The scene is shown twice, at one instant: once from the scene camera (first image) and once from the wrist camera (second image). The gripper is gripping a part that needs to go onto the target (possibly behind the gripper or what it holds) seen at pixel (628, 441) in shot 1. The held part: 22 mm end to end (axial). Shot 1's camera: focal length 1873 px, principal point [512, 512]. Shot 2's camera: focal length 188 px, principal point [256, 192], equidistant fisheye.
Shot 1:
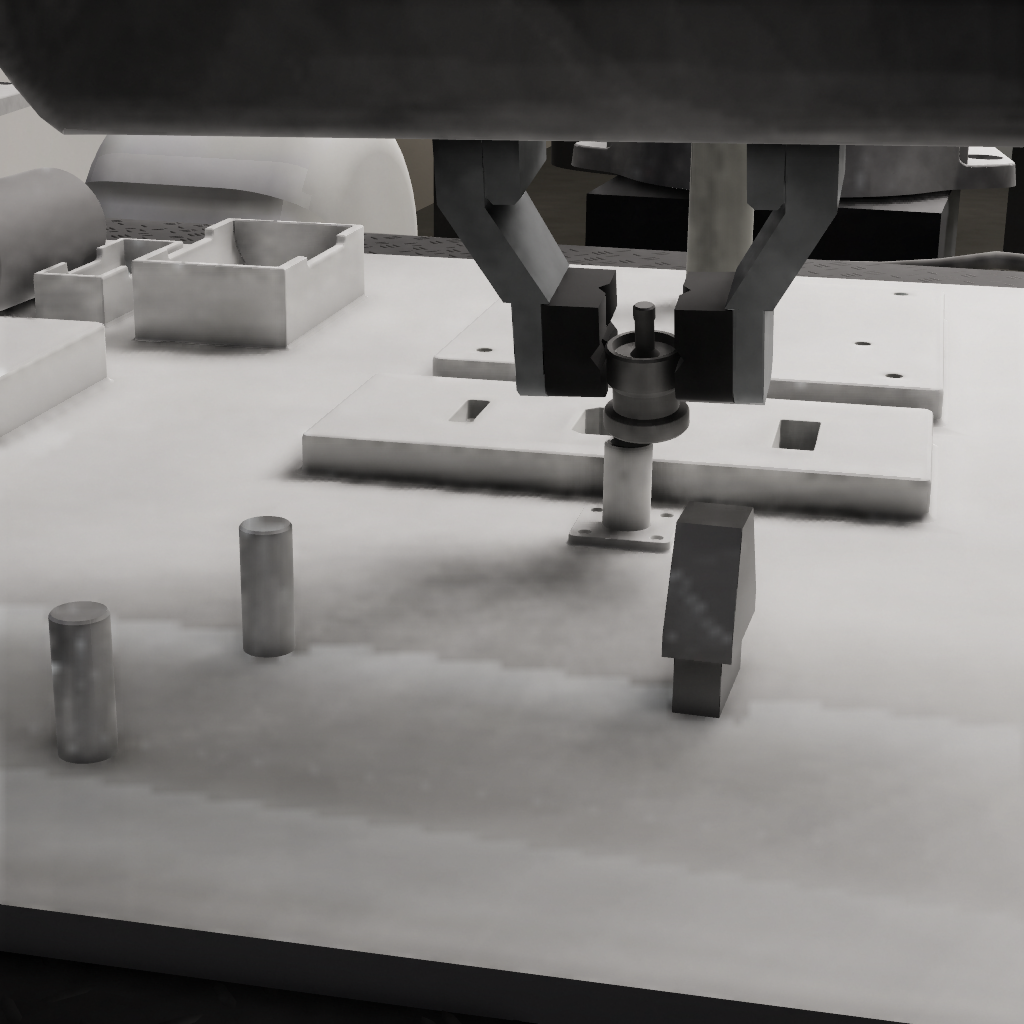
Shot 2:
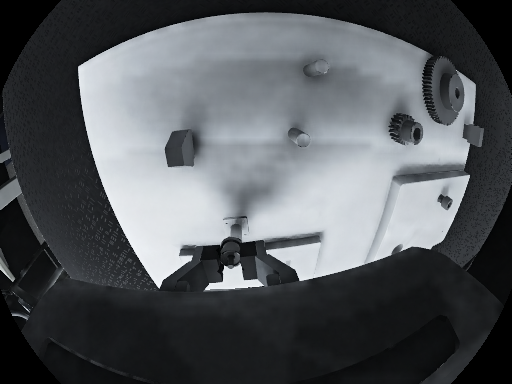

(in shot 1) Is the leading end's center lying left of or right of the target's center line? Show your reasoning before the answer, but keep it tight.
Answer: Leading end at [646, 425], target at [628, 441]
Gap along the axis ≈ 2.9 mm
Pushed straight on, it lands at [645, 442]
Its miss has a component of 17.1 px right
Scale that way ≈ 5.87 px/mm
Offset = 17.1 / 5.87 = 2.9 mm
=> Right
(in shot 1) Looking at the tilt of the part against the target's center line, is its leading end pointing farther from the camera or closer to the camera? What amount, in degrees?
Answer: Farther, 11 deg
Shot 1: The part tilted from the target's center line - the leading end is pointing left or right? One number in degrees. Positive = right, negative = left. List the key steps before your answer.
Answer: Leading end at [646, 425]
20 mm back along its center line: [644, 316]
If it were straight, that would be at [650, 310]
The difference has a component of 6.2 px left
At about 6.04 px/mm, that's 6.2 / 6.04 = 1.0 mm
Its back end leans asin(1.0 / 20) = 3° that way, so its leading end points right
=> 3
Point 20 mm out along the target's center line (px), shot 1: [632, 326]
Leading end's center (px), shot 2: [231, 245]
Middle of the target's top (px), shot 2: [235, 241]
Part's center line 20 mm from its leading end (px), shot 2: [230, 264]
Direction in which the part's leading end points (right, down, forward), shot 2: [-0.08, -0.29, 0.95]
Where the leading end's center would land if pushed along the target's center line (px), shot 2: [231, 242]
